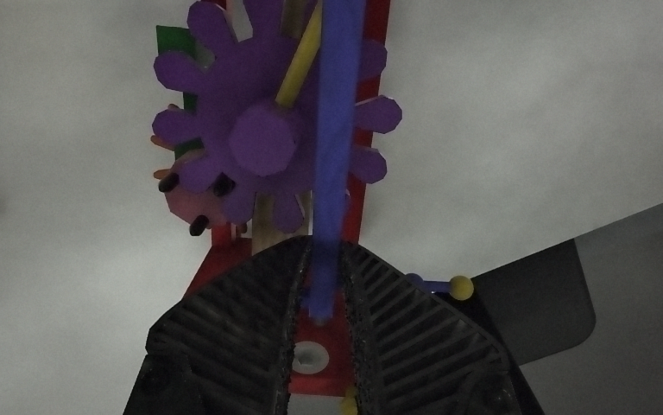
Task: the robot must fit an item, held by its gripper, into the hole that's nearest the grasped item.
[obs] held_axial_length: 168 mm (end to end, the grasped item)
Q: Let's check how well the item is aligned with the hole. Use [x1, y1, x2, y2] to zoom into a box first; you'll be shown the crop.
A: [230, 250, 380, 400]
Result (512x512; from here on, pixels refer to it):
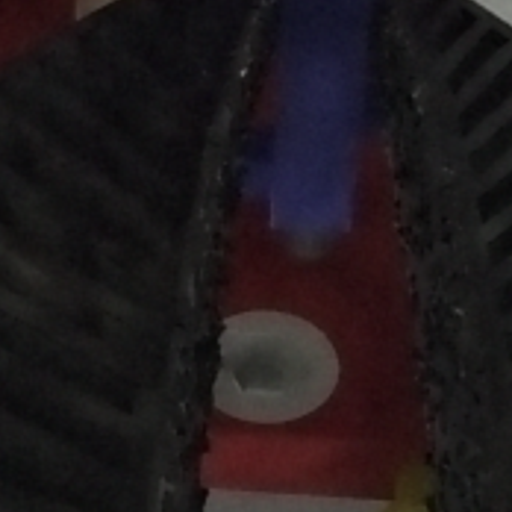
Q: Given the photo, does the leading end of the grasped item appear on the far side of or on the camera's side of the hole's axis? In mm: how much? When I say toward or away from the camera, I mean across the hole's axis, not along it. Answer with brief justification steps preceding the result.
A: Leading end at (307, 245), hole at (265, 366)
Gap along the axis ≈ 9.4 mm
Pushed straight in, it lands at (301, 313)
Its miss has a component of 55.3 px away from the camera
Scale that way ≈ 7.14 px/mm
Offset = 55.3 / 7.14 = 7.7 mm
Answer: 7.7 mm to the far side
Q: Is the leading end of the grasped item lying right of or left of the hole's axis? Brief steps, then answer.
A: Leading end at (307, 245), hole at (265, 366)
Gap along the axis ≈ 9.4 mm
Pushed straight in, it lands at (301, 313)
Its miss has a component of 30.5 px right
Scale that way ≈ 9.5 px/mm
Offset = 30.5 / 9.5 = 3.2 mm
Answer: right
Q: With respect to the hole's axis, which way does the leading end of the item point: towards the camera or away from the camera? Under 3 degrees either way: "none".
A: away
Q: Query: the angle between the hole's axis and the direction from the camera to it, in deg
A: 44
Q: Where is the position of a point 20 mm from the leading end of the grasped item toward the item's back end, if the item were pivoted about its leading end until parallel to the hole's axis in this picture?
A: (323, 86)
